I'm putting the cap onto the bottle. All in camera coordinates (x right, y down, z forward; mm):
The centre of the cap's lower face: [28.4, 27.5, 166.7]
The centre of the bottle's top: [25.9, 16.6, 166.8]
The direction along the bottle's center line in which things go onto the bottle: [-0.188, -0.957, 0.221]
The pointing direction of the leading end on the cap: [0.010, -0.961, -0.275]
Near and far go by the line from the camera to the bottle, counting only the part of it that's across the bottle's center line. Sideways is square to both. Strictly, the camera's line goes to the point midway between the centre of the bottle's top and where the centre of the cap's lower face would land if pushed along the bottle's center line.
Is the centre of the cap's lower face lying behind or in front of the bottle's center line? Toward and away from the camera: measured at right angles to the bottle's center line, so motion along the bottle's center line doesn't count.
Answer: behind
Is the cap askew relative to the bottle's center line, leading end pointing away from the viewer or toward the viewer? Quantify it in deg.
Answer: 28 deg toward
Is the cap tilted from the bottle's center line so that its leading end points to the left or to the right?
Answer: right
